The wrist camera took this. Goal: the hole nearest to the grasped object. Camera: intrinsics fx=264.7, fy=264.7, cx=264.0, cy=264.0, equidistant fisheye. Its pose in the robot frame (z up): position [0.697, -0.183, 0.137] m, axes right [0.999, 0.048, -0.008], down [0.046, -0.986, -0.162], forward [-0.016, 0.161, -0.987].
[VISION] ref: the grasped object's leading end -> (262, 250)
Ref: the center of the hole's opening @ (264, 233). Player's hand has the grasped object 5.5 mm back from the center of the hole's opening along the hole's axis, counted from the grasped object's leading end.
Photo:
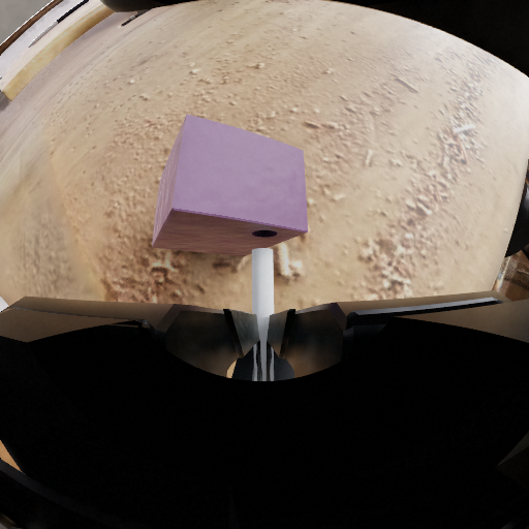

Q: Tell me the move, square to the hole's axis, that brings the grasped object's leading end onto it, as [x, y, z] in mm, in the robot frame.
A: [0.9, 0.0, 3.1]
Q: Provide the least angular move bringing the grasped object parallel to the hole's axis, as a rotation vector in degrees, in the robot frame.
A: [1, 0, -1]
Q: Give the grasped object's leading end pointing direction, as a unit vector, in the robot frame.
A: [-0.06, 1.00, -0.01]
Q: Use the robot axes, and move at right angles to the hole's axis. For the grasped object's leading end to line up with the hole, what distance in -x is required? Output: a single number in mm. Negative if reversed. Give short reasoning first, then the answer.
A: Move right ≈ 0.9 mm, along [1.00, 0.05, -0.01]
Move away from the camera ≈ -3.1 mm, along [-0.01, 0.00, -1.00]
x: 0.9 × 1.0 + -3.1 × -0.01 = 0.9 mm
Answer: -0.9
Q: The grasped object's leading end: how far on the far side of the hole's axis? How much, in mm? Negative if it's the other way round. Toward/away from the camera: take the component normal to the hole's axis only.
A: 3.1
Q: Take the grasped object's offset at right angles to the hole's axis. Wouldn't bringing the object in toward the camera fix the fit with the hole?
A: Yes
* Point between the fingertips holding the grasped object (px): (262, 331)
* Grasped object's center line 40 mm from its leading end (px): (263, 359)
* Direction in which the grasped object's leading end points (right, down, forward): [-0.01, -0.98, 0.17]
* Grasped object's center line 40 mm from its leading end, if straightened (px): (262, 359)
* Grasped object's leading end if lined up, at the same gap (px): (264, 248)
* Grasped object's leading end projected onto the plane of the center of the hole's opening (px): (262, 236)
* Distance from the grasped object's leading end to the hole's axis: 3.2 mm
